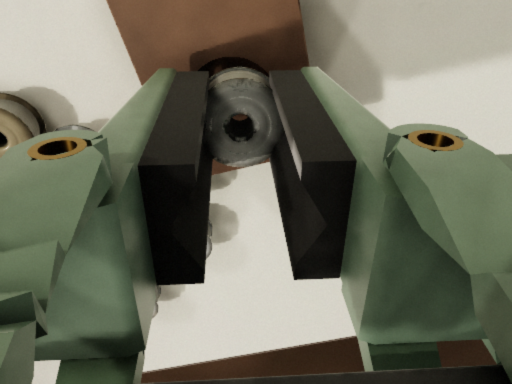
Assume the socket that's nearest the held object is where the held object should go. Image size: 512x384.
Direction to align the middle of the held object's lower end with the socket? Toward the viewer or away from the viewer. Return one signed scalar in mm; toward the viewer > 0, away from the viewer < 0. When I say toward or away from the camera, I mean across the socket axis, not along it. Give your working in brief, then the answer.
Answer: Leading end at [239, 109], socket at [231, 102]
Gap along the axis ≈ 6.3 mm
Pushed straight in, it lands at [238, 99]
Its miss has a component of 2.3 px toward the viewer
Scale that way ≈ 3.48 px/mm
Offset = 2.3 / 3.48 = 0.7 mm
So: -0.7

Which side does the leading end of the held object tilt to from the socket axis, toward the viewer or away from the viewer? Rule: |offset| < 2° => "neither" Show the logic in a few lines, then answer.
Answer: Leading end at [239, 109]
10 mm back along its center line: [240, 123]
If it were straight, that would be at [241, 126]
The difference has a component of 3.2 px toward the viewer
At about 3.83 px/mm, that's 3.2 / 3.83 = 0.8 mm
Its rear end leans asin(0.8 / 10) = 5° that way, so its leading end points away from the viewer
So: away

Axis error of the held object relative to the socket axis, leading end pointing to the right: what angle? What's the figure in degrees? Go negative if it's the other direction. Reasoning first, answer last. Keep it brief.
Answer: Leading end at [239, 109]
10 mm back along its center line: [240, 123]
If it were straight, that would be at [241, 126]
The difference has a component of 0.3 px to the left
At about 4.22 px/mm, that's 0.3 / 4.22 = 0.1 mm
Its rear end leans asin(0.1 / 10) = 1° that way, so its leading end points to the right
So: +1

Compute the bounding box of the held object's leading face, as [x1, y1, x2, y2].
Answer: [196, 65, 281, 148]

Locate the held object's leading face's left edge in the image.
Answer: [196, 112]
